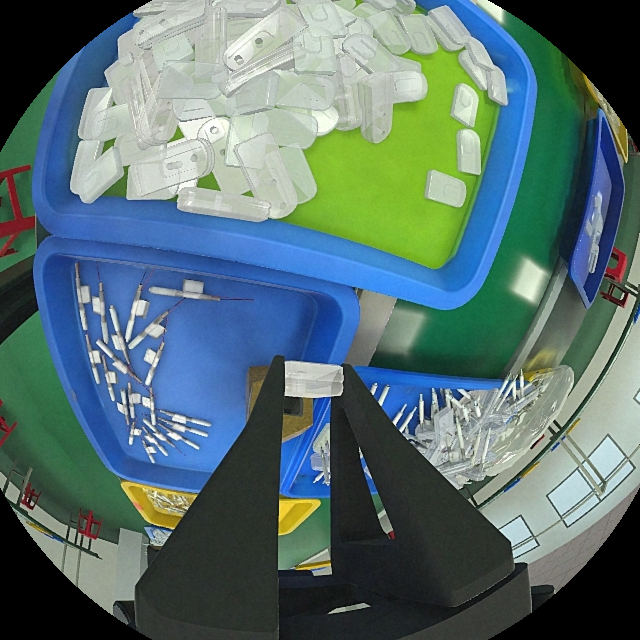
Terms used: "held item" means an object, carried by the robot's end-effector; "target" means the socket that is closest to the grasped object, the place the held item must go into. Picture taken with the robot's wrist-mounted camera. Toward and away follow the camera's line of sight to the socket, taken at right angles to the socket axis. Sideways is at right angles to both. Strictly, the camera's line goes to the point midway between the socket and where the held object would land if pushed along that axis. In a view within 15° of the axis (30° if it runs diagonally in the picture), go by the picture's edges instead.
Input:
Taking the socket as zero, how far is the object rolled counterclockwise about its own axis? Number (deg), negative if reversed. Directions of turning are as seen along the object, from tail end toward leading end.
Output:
2
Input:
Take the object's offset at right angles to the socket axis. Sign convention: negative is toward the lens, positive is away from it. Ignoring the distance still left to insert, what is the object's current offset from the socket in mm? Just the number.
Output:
-2.8
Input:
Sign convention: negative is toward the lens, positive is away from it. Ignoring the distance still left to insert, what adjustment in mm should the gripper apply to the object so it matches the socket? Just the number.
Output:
2.8
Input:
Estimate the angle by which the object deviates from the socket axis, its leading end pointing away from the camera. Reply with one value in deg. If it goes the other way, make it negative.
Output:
19
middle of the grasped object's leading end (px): (294, 386)
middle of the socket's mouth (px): (282, 403)
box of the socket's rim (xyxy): [263, 392, 300, 414]
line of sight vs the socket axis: 21°
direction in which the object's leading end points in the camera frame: [-0.24, 0.32, 0.92]
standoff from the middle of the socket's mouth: 36.0 mm
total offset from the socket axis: 2.9 mm
